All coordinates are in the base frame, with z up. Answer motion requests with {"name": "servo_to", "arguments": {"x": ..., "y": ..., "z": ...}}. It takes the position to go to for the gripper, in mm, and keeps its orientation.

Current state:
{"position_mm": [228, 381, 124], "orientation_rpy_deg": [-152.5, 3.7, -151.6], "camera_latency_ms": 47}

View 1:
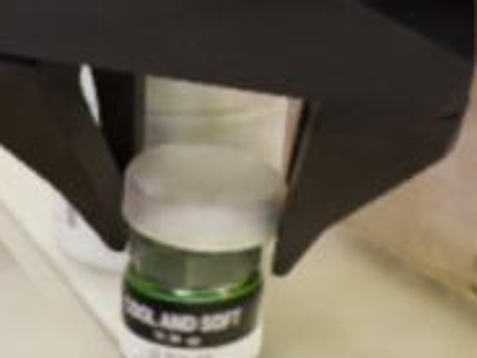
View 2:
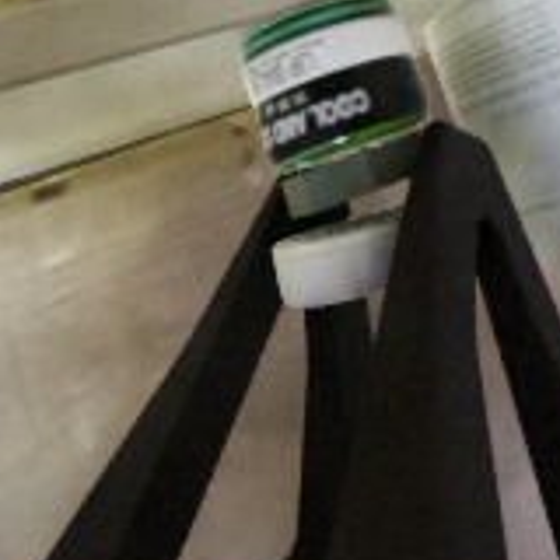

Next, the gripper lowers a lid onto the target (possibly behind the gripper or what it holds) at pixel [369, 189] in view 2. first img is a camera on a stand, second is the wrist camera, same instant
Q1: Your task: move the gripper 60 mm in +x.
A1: {"name": "servo_to", "arguments": {"x": 288, "y": 381, "z": 124}}
